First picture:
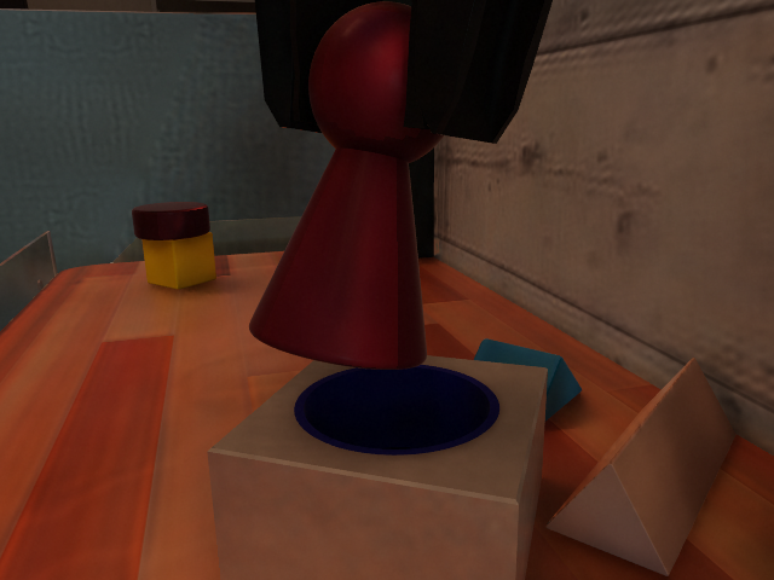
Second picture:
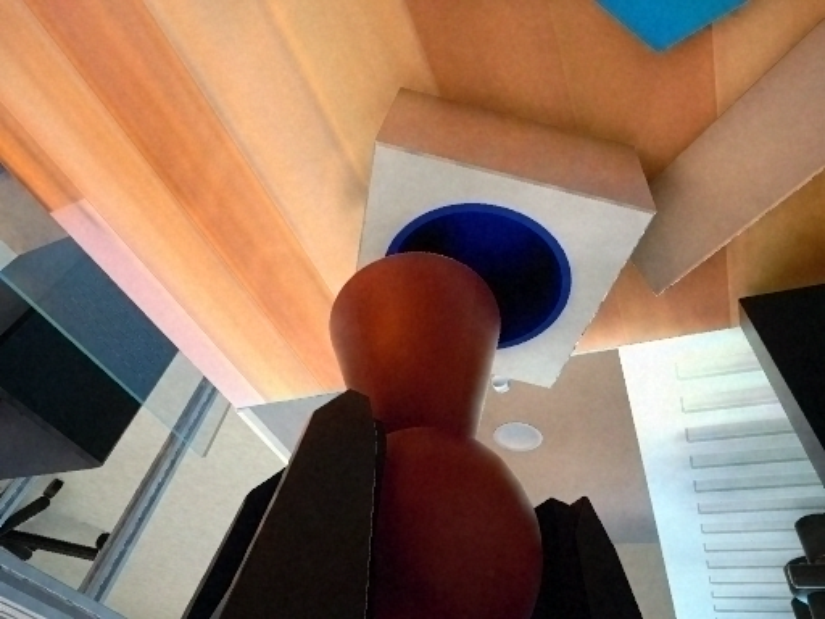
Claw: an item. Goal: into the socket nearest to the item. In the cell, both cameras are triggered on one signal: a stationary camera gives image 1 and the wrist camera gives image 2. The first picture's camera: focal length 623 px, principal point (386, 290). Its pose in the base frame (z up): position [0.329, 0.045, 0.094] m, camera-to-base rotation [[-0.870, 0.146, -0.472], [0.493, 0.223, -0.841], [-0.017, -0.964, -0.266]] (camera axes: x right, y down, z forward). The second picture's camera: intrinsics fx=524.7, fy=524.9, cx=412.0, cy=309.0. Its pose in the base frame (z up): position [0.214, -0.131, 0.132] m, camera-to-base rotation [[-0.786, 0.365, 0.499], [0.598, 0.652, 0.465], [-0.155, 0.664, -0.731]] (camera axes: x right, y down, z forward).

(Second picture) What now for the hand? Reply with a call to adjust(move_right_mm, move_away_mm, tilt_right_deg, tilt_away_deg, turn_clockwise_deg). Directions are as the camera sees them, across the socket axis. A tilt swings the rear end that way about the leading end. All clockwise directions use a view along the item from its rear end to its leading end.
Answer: adjust(12.2, -3.3, -10, 11, 0)
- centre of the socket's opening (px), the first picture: (396, 402)
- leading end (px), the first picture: (337, 344)
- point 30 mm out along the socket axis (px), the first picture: (394, 272)
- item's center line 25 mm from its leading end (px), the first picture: (358, 232)
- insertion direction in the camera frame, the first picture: [0.02, 0.96, 0.27]
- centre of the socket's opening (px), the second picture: (473, 285)
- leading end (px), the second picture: (414, 326)
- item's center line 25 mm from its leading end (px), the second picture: (419, 399)
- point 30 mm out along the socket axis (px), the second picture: (463, 378)
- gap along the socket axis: 14 mm
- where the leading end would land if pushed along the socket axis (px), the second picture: (423, 287)
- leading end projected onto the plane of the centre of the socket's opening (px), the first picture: (340, 404)
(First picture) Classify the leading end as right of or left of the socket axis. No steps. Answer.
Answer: left
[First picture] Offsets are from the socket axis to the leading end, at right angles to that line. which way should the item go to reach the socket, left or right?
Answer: right
